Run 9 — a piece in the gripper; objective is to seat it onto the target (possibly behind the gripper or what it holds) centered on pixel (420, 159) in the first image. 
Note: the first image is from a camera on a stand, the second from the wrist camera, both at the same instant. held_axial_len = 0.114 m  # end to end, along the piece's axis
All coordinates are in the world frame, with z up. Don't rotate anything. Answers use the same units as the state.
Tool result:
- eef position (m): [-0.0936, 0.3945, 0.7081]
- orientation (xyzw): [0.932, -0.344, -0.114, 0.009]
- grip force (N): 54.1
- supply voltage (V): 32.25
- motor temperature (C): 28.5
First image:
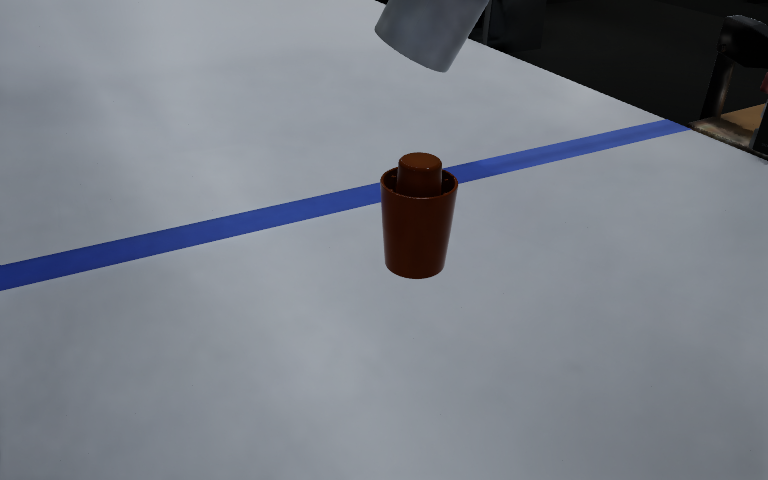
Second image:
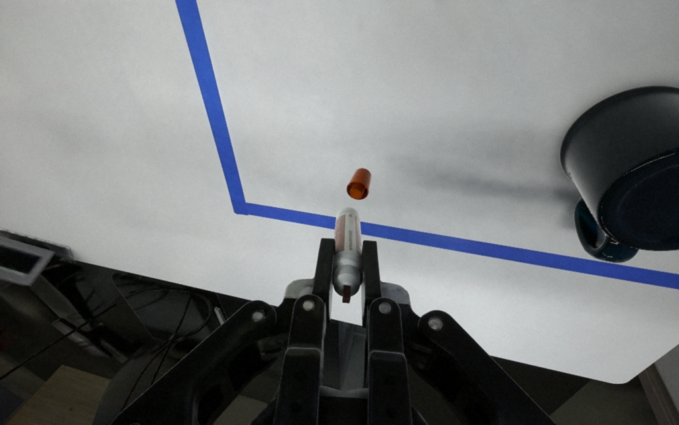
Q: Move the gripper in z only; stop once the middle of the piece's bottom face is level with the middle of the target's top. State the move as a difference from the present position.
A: [0.0000, 0.0000, -0.0252]
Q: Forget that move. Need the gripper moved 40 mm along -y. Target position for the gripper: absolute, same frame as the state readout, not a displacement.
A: [-0.0936, 0.3545, 0.7081]
